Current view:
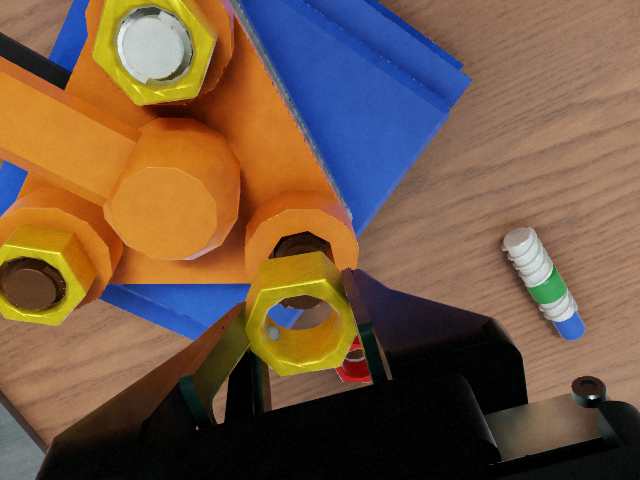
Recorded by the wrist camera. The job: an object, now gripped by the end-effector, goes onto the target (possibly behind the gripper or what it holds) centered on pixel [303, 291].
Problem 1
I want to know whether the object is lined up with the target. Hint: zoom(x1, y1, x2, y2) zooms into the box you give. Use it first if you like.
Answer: zoom(160, 160, 400, 400)
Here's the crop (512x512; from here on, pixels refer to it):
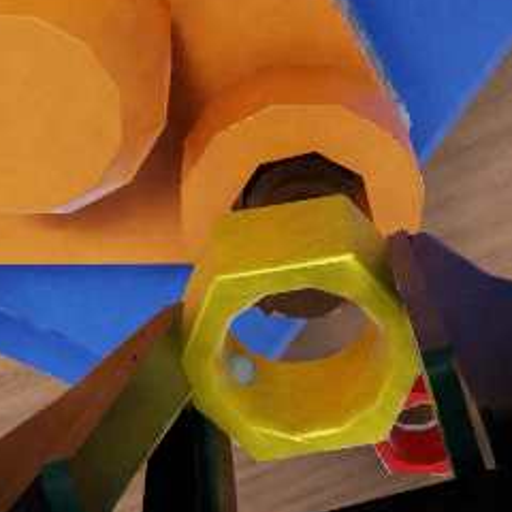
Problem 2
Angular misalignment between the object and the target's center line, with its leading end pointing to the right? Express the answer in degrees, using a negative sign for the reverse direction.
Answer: 1
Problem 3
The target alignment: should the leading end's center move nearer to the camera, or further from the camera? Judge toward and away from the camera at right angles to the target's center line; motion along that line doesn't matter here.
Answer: further
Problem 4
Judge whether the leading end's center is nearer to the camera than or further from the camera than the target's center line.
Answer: nearer
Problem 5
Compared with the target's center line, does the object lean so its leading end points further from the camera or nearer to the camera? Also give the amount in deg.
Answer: further, 1 deg
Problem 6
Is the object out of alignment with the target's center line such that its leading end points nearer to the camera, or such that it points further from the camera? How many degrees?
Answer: further, 1 deg
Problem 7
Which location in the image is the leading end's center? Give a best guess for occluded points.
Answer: [297, 295]
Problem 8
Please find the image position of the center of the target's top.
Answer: [306, 279]
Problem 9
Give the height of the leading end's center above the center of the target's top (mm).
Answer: 24 mm
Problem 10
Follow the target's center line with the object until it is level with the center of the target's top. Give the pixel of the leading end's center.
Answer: [289, 208]
